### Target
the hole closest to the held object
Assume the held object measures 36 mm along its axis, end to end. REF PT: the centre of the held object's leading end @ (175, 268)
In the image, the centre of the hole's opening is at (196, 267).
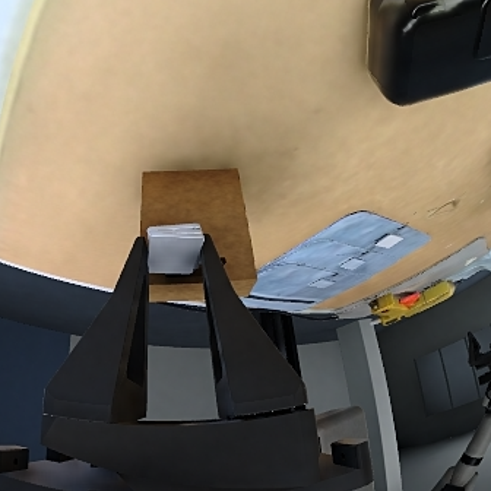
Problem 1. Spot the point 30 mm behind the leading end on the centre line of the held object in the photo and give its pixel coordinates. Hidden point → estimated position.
(175, 236)

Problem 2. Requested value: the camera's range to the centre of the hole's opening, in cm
15.9 cm

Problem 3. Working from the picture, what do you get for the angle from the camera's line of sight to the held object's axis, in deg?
25°

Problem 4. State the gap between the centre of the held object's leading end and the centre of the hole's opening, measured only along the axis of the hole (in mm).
0.1 mm

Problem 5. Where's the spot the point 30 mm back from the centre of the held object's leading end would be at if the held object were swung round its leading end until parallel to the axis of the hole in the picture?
(174, 240)

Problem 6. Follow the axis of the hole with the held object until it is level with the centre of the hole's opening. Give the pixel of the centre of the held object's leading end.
(175, 268)
